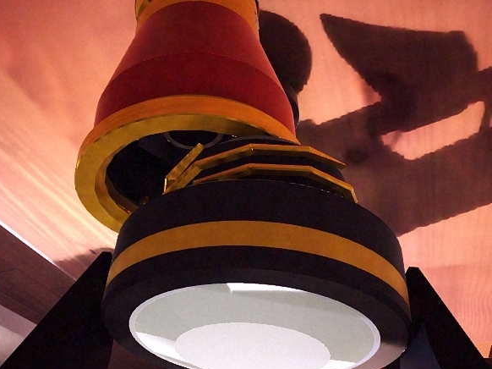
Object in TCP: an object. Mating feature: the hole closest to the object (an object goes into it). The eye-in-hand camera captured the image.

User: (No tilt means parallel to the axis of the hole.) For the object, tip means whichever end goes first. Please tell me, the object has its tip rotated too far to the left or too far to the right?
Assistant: Too far to the right.
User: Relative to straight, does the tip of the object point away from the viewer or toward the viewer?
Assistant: away
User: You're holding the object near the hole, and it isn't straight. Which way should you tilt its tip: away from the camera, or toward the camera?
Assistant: toward
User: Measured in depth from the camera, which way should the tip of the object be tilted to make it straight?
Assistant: Toward the camera
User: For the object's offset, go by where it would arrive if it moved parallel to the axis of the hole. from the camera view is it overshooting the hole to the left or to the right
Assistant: to the right
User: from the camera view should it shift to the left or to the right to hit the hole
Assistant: to the left
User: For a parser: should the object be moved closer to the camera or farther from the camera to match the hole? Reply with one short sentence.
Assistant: It should be moved farther from the camera.
